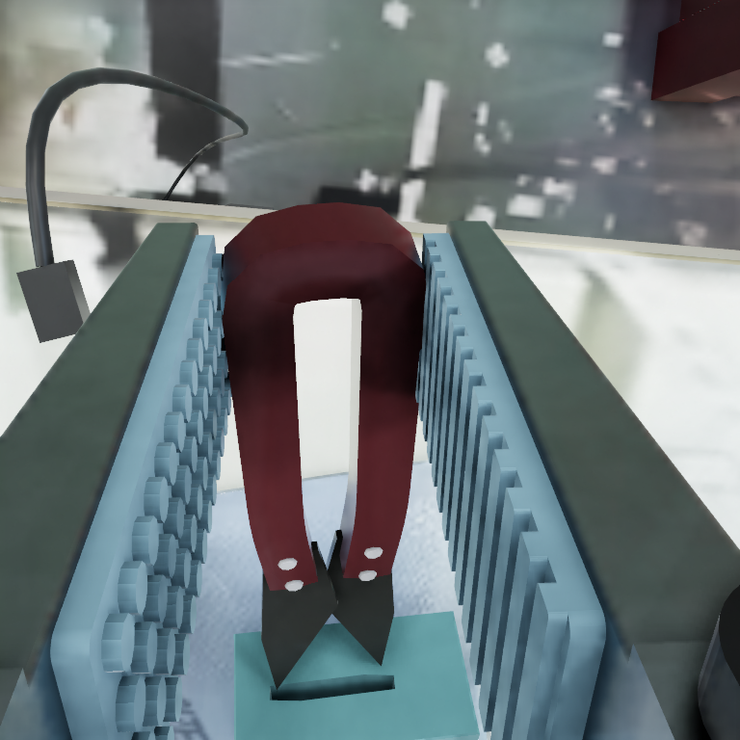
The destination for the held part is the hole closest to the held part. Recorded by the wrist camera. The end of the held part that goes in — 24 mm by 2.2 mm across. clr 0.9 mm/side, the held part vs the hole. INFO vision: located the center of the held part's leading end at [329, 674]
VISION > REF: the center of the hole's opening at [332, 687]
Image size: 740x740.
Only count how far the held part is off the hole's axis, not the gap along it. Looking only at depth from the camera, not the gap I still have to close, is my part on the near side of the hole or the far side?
It's on the far side.
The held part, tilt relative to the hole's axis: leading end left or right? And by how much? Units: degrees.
0 deg
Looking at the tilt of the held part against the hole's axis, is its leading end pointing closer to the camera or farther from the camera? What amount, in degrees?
0 deg
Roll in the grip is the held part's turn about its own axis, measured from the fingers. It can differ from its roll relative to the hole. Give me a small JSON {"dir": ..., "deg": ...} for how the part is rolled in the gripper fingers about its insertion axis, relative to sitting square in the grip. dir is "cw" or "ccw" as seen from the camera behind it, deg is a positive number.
{"dir": "ccw", "deg": 11}
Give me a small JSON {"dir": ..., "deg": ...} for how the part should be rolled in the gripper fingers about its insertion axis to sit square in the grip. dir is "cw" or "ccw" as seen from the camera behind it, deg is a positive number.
{"dir": "cw", "deg": 11}
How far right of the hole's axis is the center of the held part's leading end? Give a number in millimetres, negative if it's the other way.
-0.6
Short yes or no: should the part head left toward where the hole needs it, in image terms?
No
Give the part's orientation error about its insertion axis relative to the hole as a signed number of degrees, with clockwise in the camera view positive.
-7°
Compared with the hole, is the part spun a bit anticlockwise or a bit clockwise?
anticlockwise
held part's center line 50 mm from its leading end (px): [326, 538]
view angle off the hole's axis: 23 deg
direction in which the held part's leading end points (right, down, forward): [-0.03, 0.71, 0.70]
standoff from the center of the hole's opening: 0.2 mm
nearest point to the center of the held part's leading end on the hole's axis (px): [332, 687]
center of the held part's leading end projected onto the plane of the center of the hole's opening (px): [329, 674]
